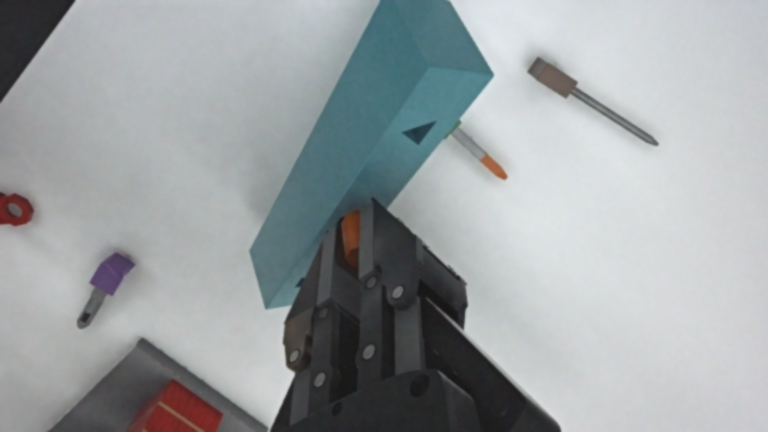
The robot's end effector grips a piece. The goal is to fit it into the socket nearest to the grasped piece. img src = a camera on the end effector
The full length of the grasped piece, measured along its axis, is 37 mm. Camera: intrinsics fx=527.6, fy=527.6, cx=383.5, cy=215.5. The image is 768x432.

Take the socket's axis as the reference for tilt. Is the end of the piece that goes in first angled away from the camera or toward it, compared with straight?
away
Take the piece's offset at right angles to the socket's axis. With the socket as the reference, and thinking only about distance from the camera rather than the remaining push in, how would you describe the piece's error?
Closer to the camera than the target
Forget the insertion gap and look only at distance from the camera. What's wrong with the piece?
Too close to the camera.
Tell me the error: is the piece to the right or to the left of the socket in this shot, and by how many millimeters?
To the right, 1.7 millimeters
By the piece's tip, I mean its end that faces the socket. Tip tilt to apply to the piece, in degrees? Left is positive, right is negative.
+9°
